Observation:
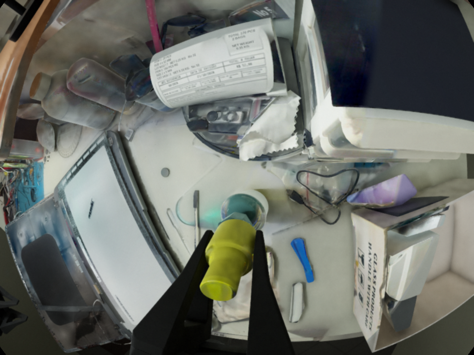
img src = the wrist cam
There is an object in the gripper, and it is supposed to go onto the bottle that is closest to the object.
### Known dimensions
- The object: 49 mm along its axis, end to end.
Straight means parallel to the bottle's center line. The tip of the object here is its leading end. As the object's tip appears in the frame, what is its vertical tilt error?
Tip tilted up

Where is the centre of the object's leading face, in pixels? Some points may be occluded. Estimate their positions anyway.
(237, 237)

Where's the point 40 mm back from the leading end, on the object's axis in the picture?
(222, 279)

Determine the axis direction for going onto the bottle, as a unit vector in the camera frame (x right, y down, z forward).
[0.18, 0.00, 0.98]

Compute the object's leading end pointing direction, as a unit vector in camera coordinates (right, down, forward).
[0.18, -0.26, 0.95]

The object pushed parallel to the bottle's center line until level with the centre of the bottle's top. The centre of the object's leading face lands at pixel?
(239, 233)
